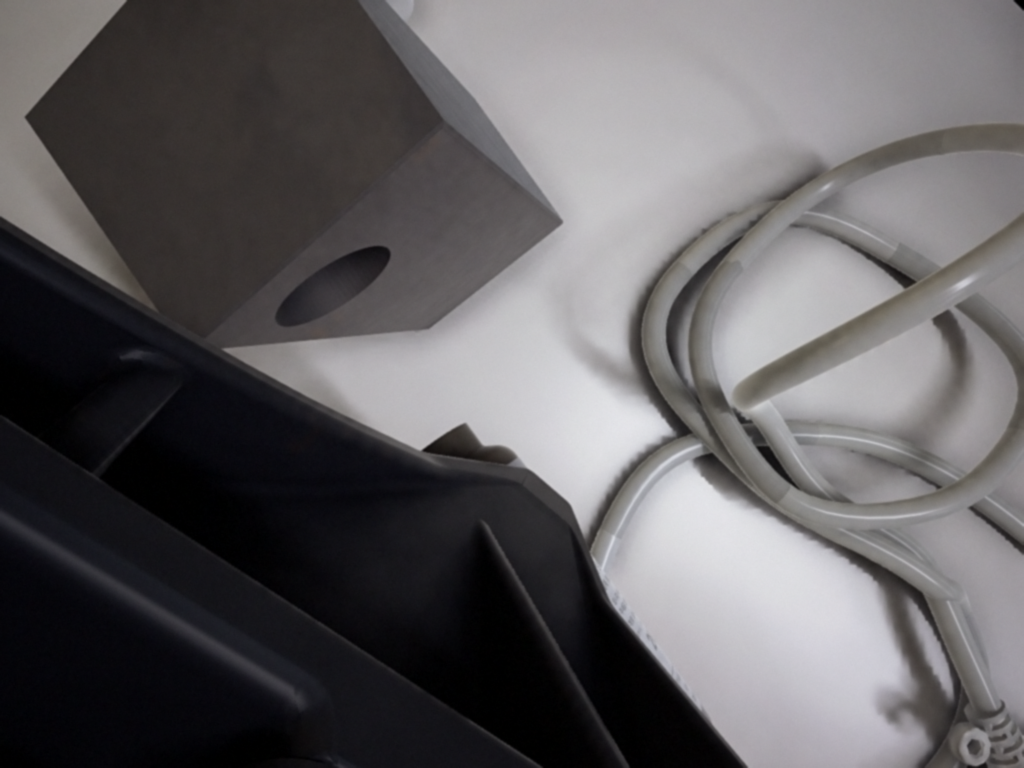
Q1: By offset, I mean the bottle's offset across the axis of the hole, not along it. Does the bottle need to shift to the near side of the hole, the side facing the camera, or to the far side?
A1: far

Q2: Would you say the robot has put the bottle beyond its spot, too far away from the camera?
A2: No

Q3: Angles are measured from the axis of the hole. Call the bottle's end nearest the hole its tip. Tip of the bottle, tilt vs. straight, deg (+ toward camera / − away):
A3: -4°

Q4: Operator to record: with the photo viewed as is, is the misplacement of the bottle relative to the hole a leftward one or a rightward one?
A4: Leftward

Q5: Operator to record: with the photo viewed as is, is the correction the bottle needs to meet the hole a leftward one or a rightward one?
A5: Rightward

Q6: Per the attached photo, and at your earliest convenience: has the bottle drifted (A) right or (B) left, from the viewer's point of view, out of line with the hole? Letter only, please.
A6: B
